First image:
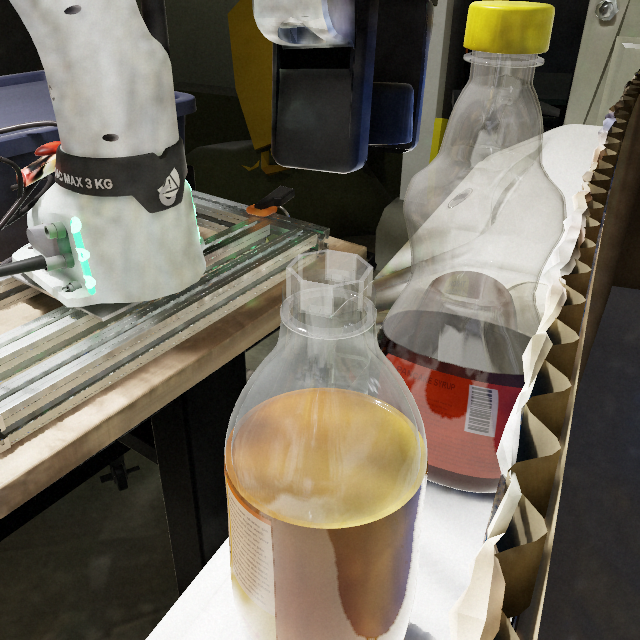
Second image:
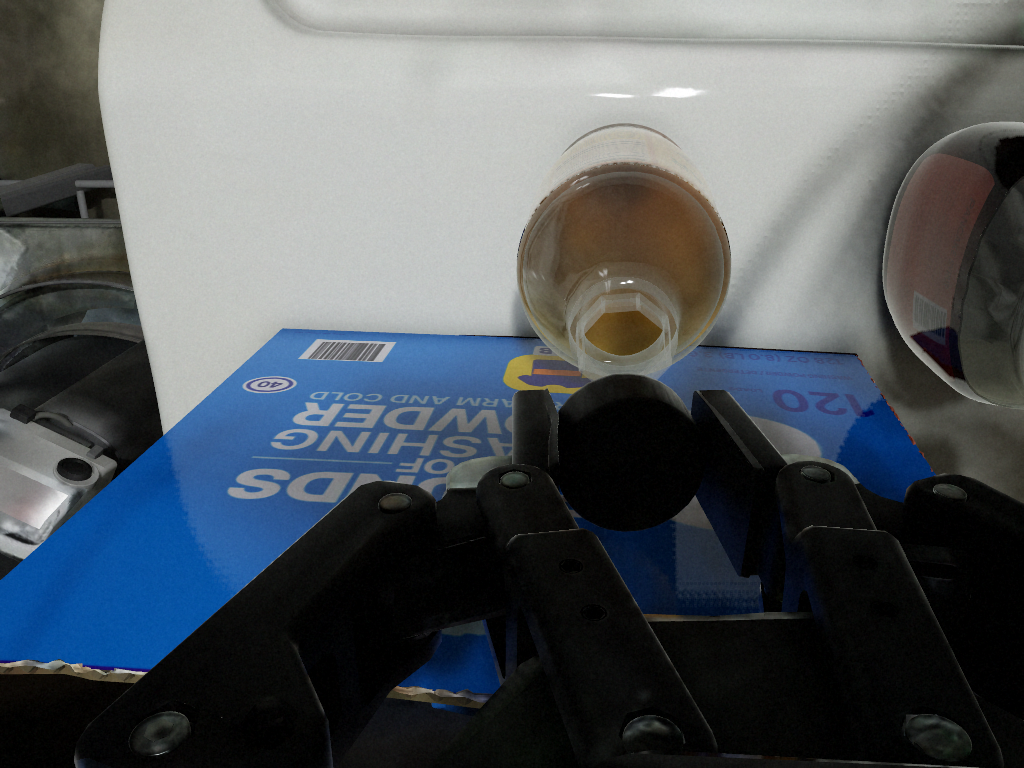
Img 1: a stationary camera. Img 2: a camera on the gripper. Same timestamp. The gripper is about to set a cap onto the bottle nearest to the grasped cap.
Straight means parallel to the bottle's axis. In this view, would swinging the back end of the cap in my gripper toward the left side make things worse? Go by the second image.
No

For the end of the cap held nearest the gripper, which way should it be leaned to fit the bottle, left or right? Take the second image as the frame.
left

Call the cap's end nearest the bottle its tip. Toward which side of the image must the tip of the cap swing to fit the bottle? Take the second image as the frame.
Right

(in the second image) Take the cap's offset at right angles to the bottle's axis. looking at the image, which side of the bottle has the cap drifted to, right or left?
left

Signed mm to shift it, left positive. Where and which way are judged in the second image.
-0.8 mm

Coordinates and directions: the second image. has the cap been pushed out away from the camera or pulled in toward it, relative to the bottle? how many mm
pushed out away from the camera, 5.3 mm

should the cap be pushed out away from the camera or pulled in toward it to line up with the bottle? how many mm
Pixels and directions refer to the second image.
pulled in toward the camera, 5.3 mm

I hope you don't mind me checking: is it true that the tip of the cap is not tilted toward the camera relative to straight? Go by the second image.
Yes
